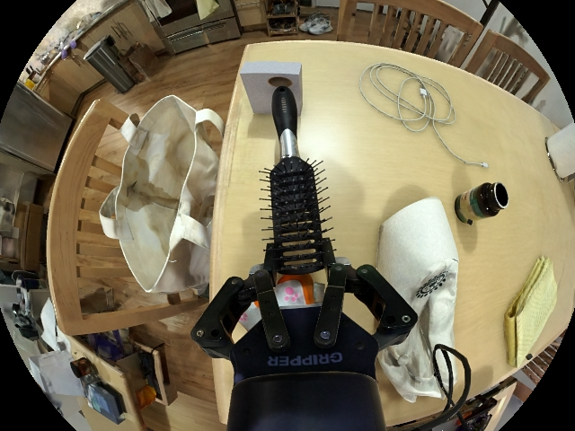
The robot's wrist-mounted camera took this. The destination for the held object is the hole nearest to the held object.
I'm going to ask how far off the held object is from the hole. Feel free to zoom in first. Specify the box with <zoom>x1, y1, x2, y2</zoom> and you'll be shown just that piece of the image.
<zoom>230, 40, 330, 140</zoom>
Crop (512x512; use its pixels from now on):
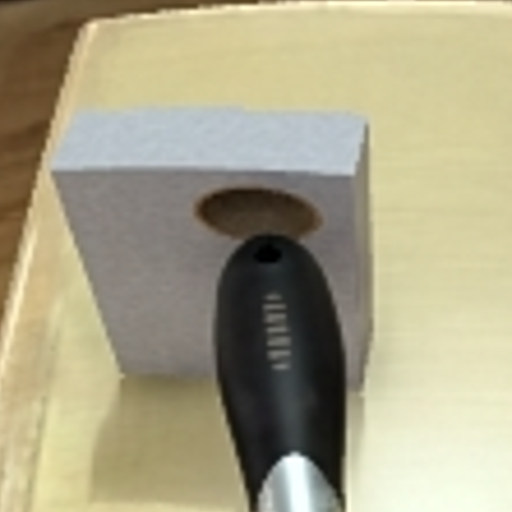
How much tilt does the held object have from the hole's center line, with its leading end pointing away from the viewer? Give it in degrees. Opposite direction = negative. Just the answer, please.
5
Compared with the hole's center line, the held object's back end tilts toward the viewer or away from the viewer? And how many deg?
toward, 5°
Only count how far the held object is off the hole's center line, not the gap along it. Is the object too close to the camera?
No.
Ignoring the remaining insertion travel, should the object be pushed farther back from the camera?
No.
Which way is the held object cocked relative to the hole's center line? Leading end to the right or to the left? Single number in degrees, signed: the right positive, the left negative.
-15
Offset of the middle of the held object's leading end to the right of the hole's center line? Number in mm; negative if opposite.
3.7
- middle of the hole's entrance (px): (256,214)
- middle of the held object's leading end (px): (265,237)
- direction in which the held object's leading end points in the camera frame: [-0.11, -0.98, 0.19]
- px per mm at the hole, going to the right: 4.0
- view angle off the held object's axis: 44°
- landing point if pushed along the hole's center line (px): (268,227)
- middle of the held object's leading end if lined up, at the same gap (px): (253,224)
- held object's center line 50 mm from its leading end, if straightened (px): (225,385)
